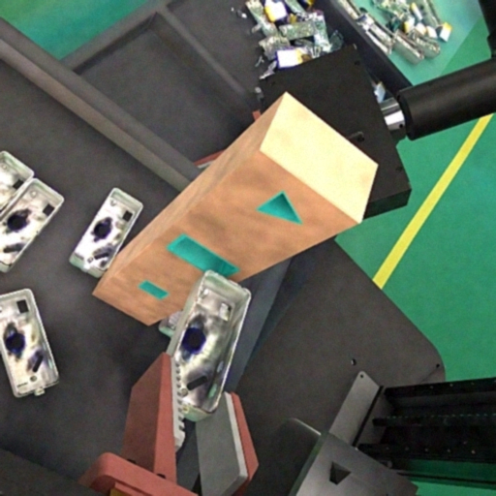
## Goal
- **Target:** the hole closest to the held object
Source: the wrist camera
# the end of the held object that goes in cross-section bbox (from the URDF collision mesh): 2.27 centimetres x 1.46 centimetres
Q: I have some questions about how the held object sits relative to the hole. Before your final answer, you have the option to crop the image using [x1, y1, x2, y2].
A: [40, 220, 300, 480]
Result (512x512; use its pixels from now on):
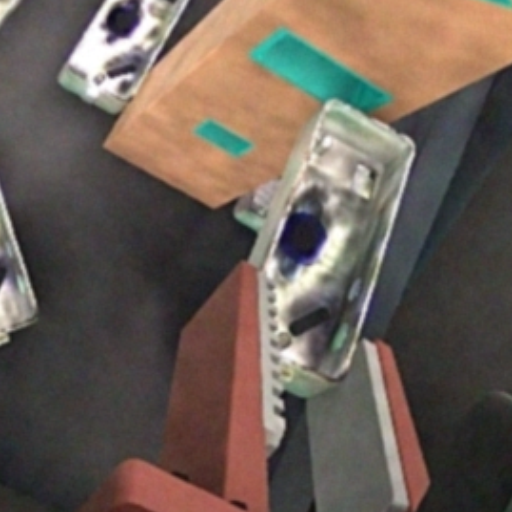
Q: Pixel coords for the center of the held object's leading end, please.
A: [361, 126]
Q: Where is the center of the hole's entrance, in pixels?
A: [319, 76]
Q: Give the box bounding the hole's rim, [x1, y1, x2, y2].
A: [255, 33, 385, 115]
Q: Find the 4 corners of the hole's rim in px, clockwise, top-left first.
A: [255, 58], [287, 33], [385, 95], [348, 115]
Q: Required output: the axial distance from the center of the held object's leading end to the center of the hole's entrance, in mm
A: 7.5
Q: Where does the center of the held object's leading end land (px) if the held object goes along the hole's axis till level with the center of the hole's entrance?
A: [373, 98]
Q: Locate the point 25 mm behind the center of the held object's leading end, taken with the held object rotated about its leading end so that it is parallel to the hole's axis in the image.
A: [319, 226]
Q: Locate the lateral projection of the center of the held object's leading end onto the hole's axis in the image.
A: [306, 104]
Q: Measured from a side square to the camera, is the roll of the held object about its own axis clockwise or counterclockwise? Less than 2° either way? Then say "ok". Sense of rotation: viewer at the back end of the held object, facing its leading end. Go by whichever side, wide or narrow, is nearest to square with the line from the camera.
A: clockwise
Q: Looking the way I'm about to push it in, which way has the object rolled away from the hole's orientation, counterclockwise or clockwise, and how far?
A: Counterclockwise, 5.3°.
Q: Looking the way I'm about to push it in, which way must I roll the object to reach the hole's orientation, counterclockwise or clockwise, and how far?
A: Clockwise, 5.3°.
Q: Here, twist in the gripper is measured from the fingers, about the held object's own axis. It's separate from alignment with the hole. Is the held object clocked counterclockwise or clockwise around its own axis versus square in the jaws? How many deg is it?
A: 9.4° counterclockwise
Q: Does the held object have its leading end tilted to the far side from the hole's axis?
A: yes
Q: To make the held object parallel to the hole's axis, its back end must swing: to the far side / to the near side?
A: far side
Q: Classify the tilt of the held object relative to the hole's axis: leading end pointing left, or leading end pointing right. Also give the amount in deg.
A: 2.9° left
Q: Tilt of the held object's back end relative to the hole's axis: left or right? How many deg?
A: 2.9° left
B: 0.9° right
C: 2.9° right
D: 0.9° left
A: C
